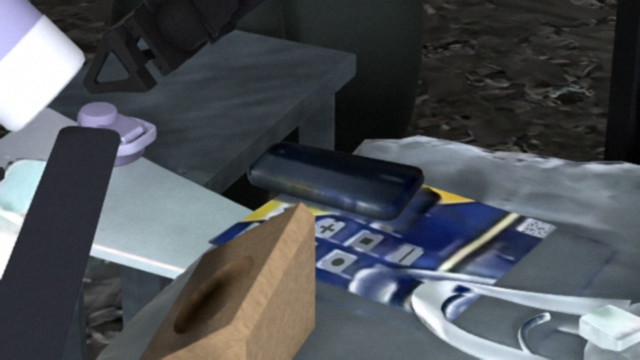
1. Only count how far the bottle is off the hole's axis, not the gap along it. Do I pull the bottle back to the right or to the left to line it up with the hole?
left
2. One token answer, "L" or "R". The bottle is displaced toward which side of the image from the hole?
R
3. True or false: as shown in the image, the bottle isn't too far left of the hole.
True
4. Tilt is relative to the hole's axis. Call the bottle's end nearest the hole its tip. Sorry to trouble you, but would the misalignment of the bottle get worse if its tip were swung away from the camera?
No
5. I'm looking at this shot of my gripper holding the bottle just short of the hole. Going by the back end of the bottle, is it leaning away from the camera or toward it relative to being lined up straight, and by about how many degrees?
Away from the camera, 5°
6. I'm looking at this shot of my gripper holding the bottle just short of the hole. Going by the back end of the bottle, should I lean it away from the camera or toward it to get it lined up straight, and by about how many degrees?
Toward the camera, 5°
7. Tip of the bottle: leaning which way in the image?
Right
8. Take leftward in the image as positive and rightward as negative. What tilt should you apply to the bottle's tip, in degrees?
3°
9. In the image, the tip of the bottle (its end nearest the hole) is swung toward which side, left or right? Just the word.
right
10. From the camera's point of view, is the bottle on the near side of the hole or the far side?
The far side.
